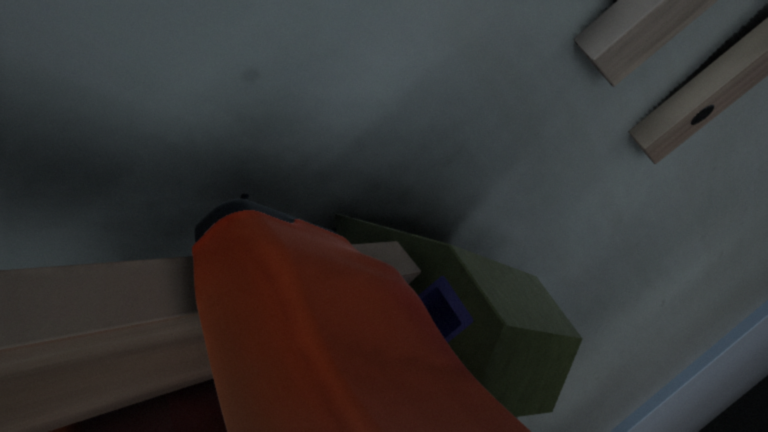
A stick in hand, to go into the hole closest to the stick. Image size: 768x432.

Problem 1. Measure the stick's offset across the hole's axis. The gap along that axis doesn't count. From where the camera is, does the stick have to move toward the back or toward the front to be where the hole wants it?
front
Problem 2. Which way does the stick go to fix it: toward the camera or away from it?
Toward the camera, 6.4 mm.
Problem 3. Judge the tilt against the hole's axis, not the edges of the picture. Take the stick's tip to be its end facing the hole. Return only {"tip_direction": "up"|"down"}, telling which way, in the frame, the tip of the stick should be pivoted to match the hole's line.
{"tip_direction": "down"}
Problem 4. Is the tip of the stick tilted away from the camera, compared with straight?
Yes
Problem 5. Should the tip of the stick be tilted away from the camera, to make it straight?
No
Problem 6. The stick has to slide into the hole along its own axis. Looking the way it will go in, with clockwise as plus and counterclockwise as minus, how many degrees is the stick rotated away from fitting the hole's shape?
-2°
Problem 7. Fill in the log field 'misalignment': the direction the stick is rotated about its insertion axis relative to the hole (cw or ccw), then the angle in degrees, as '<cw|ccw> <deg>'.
ccw 2
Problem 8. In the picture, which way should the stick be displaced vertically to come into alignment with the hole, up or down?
Down
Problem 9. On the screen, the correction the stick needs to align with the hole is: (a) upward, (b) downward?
(b) downward
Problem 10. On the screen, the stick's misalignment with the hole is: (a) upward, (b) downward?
(a) upward
